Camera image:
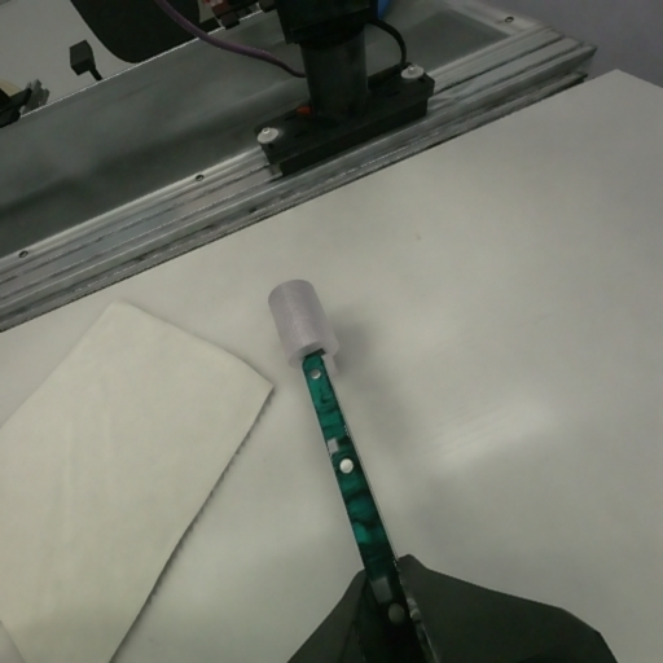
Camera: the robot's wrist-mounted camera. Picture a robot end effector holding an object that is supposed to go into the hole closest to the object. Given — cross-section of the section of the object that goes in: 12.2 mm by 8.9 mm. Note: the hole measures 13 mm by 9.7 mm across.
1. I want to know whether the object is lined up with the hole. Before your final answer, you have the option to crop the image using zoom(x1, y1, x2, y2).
zoom(210, 300, 340, 430)
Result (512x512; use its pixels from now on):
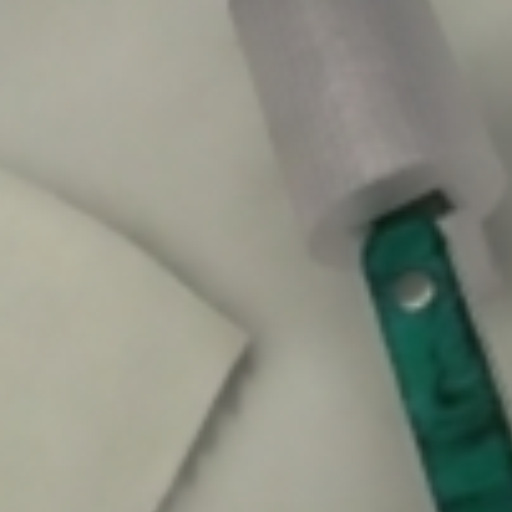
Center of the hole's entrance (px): [408, 217]
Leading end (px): [399, 228]
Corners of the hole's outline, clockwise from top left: [356, 226], [439, 186], [458, 209], [379, 247]
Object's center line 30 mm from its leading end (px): [466, 424]
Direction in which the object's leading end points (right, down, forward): [-0.32, -0.76, 0.56]
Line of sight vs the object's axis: 59.7°
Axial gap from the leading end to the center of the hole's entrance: 1.1 mm
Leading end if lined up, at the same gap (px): [411, 224]
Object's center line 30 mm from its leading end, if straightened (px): [474, 429]
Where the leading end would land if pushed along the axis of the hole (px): [397, 221]
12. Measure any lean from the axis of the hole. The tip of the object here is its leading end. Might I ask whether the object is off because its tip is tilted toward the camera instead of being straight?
No
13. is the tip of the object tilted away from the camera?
yes
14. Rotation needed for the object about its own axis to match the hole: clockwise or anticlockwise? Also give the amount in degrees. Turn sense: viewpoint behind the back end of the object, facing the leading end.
Hard to tell from this view: somewhere between 4.0° clockwise and 24.0° anticlockwise. I'd look again from closer, or from another side.
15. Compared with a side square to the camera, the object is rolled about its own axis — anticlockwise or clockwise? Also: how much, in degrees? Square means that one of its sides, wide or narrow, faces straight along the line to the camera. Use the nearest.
Can't tell exactly from this view: somewhere between 1.0° clockwise and 27.0° anticlockwise. A closer look or another angle would help.
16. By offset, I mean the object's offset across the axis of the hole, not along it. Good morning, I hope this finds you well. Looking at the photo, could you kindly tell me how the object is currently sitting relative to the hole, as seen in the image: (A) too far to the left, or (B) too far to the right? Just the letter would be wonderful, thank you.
A
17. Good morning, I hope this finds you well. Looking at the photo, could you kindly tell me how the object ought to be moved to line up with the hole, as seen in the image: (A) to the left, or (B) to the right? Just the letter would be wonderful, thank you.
B
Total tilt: 6.3°
